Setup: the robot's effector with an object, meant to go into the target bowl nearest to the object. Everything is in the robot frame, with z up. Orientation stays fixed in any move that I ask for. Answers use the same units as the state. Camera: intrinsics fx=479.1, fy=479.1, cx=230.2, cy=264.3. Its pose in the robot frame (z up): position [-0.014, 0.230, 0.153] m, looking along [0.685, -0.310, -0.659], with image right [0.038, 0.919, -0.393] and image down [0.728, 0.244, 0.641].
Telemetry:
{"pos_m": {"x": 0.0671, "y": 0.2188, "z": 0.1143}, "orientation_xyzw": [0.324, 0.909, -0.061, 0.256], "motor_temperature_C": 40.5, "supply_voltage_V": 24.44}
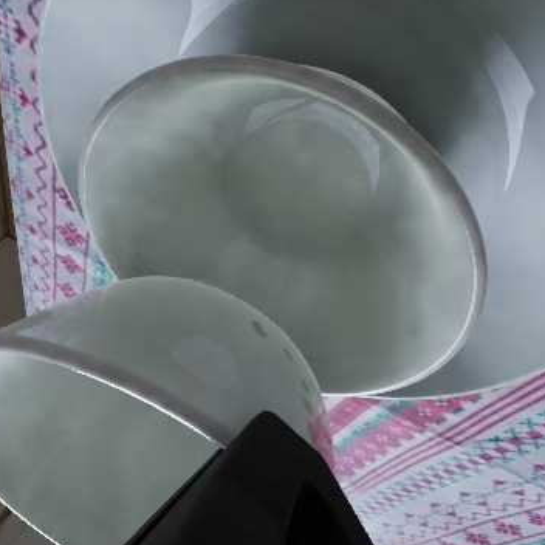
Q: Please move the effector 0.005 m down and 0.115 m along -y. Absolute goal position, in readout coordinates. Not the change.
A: {"x": 0.0671, "y": 0.1038, "z": 0.1093}
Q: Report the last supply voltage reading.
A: 24.44 V
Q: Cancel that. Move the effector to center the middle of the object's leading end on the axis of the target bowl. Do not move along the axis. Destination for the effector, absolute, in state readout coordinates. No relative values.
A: {"x": 0.0352, "y": 0.2297, "z": 0.1143}
